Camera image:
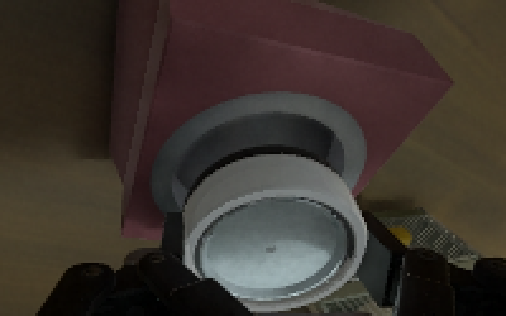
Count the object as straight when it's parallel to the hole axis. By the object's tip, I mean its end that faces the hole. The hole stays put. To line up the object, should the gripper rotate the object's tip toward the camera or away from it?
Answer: Rotate the tip 11° toward the camera.
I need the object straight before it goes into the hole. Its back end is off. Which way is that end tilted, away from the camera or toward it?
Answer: Toward the camera.
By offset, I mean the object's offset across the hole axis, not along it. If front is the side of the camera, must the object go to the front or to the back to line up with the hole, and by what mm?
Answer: To the front, 13.2 mm.
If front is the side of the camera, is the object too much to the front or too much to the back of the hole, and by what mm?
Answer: Too much to the back, 13.2 mm.
